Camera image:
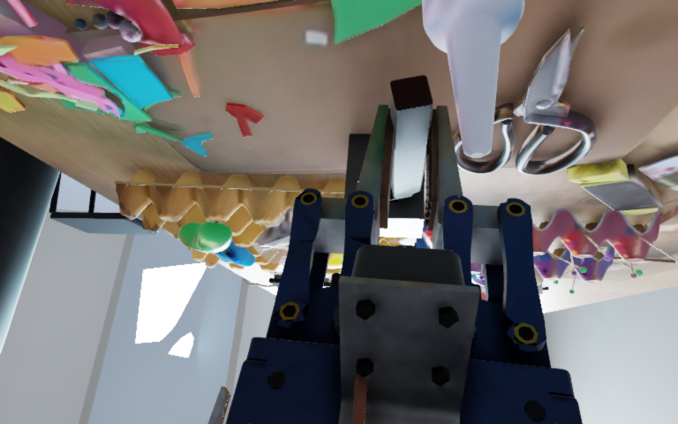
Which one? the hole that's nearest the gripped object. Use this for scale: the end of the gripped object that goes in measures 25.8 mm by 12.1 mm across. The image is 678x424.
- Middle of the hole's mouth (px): (377, 191)
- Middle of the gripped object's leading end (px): (399, 190)
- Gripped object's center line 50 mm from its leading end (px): (401, 165)
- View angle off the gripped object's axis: 16°
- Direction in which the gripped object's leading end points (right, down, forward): [0.13, 0.23, 0.96]
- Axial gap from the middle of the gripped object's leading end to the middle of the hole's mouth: 3 mm
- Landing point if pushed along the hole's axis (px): (399, 192)
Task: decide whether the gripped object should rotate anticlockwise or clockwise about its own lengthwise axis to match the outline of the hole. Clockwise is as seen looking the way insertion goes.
Clockwise
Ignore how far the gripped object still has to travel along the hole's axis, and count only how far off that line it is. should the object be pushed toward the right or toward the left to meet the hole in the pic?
toward the left
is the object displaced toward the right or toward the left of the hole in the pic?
toward the right
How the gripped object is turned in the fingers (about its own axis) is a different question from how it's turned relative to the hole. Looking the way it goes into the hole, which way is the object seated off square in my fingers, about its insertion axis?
Counterclockwise
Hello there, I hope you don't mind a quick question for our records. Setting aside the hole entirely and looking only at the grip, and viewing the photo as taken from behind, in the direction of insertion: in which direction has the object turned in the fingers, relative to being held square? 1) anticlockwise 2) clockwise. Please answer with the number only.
1
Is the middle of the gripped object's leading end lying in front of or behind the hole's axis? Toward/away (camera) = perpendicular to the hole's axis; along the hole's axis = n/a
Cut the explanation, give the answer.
In front
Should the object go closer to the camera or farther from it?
Farther
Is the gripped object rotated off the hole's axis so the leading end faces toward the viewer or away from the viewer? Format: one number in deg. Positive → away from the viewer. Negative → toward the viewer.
6
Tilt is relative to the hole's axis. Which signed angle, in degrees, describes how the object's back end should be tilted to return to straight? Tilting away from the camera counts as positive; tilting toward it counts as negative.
+6°
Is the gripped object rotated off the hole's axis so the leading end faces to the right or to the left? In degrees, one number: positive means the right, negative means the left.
-1
